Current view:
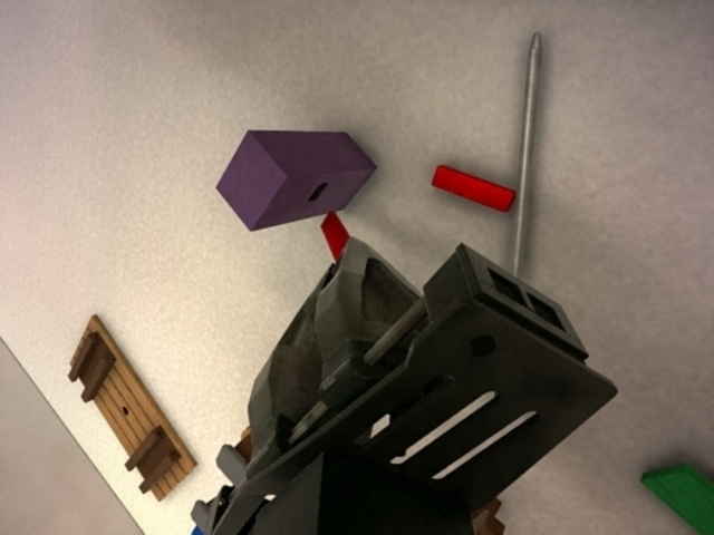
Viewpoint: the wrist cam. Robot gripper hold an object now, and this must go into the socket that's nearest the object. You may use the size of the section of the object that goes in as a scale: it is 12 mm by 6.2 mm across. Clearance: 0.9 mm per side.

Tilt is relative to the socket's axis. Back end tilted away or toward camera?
toward
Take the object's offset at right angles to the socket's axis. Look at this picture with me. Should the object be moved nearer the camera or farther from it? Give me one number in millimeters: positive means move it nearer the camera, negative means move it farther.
+5.2 mm
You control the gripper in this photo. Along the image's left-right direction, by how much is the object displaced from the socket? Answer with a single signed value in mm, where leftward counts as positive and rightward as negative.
+5.2 mm
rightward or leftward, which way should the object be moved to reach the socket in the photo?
rightward
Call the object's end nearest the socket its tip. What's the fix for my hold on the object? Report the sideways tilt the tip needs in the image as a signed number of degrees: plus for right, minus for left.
-9°
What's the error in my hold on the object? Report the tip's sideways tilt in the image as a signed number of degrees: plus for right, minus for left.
9°
